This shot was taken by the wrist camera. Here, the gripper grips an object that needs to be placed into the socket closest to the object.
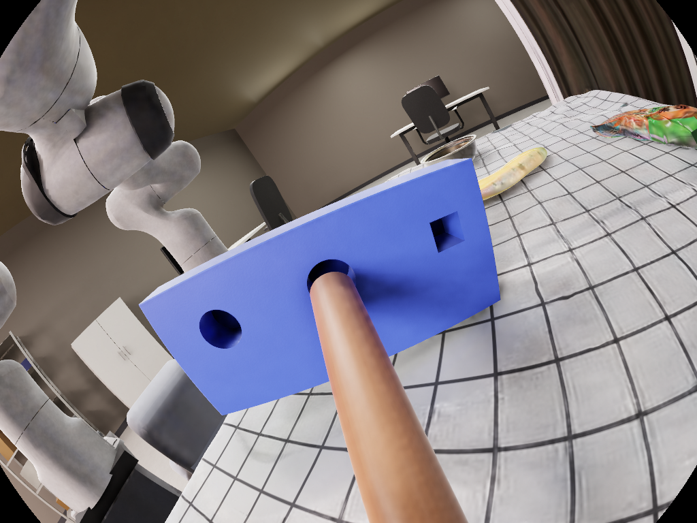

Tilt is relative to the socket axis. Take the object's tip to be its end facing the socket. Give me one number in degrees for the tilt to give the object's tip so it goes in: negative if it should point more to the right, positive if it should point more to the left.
-2°

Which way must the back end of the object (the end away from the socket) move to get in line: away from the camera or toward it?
Toward it

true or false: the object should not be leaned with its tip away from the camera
false

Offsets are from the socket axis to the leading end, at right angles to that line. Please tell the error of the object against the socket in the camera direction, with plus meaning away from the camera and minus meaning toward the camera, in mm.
+4 mm
